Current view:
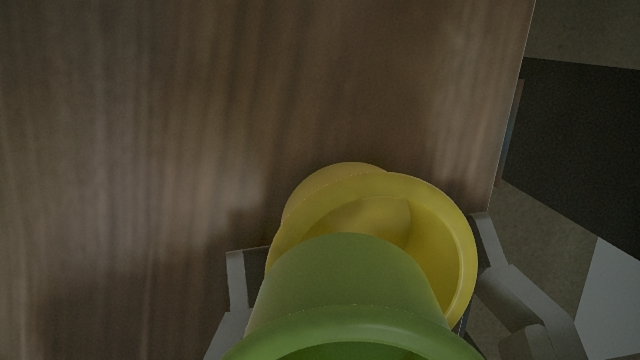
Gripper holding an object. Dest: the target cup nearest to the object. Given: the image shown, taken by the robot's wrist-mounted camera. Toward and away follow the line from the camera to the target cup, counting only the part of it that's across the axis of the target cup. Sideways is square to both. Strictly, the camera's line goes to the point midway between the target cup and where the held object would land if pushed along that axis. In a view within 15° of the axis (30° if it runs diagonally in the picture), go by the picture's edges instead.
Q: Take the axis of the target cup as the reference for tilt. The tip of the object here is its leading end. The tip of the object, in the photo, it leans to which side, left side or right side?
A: right
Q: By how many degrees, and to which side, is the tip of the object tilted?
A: 10° to the right
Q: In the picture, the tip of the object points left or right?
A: right
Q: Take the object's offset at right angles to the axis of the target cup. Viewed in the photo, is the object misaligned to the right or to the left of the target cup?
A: Left
